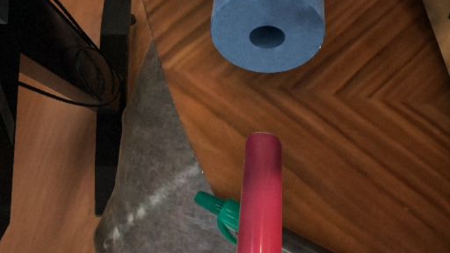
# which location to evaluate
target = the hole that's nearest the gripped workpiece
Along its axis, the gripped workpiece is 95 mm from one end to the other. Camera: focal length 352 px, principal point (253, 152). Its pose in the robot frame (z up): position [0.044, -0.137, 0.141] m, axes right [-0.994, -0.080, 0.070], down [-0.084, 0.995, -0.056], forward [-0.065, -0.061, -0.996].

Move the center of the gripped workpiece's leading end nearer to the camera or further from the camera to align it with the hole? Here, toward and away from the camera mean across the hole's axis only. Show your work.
Leading end at (263, 133), hole at (267, 37)
Gap along the axis ≈ 34.7 mm
Pushed straight in, it lands at (267, 32)
Its miss has a component of 5.4 px nearer to the camera
Scale that way ≈ 2.38 px/mm
Offset = 5.4 / 2.38 = 2.3 mm
Answer: Further
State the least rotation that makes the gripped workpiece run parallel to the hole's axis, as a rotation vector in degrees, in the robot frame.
[5, 0, 0]
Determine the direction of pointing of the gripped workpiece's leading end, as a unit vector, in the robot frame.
[0.00, -0.96, -0.29]
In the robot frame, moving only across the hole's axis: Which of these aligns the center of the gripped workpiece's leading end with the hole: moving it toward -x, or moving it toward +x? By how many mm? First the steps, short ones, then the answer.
Move to the right ≈ -0.2 mm, along [-0.99, -0.04, 0.09]
Move further from the camera ≈ 2.3 mm, along [-0.10, 0.36, -0.93]
x: -0.2 × -0.99 + 2.3 × -0.1 = 0.0 mm
Answer: 0.0 mm
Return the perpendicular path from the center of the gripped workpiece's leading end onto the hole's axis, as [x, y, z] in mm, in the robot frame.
[0.0, 0.8, -2.1]
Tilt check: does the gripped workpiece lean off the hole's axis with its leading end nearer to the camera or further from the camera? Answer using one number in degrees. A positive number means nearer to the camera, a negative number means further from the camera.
5
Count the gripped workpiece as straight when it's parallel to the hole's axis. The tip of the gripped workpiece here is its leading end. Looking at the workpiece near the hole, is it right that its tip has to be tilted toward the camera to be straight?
No
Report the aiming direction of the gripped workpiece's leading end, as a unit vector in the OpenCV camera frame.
[0.05, -0.94, 0.34]
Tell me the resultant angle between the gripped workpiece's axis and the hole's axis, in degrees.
5°
